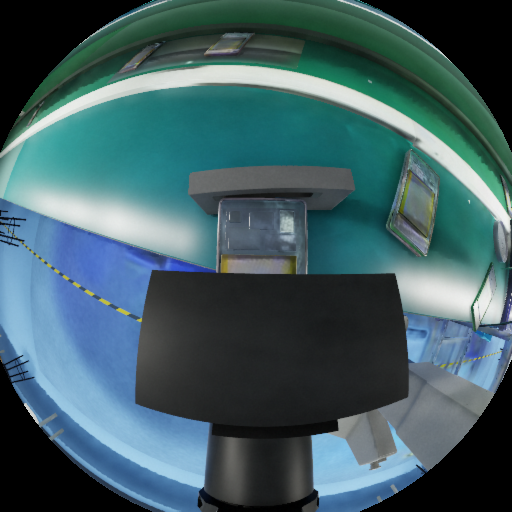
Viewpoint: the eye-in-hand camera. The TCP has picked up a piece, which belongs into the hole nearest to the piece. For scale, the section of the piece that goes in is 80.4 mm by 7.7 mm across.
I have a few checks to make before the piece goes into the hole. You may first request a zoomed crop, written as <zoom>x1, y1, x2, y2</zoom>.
<zoom>160, 120, 360, 320</zoom>
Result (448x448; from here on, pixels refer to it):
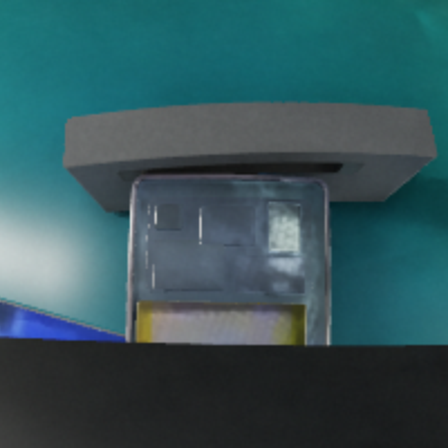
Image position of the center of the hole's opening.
(242, 169)
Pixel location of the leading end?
(231, 176)
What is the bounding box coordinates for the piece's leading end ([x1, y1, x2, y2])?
[137, 173, 324, 183]
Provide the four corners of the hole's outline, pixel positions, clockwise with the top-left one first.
(139, 170), (344, 163), (337, 172), (144, 180)
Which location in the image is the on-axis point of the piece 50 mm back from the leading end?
(229, 298)
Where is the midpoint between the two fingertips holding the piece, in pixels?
(227, 374)
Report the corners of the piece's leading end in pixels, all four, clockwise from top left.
(137, 173), (324, 177), (320, 183), (140, 179)
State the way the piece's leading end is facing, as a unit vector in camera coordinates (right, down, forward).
[0.02, -1.00, 0.03]
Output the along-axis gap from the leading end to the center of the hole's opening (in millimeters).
3 mm
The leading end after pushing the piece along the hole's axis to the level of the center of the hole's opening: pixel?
(230, 170)
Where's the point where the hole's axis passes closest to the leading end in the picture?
(243, 175)
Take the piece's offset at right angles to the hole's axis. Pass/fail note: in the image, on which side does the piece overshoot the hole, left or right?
Left
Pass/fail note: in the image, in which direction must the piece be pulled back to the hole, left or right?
Right
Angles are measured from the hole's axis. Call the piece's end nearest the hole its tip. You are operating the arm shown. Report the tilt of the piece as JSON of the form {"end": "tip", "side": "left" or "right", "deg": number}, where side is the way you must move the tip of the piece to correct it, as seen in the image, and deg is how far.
{"end": "tip", "side": "left", "deg": 4}
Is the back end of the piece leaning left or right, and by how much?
Left, 4°
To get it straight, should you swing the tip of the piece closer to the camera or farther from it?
farther
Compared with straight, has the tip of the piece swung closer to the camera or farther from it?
closer
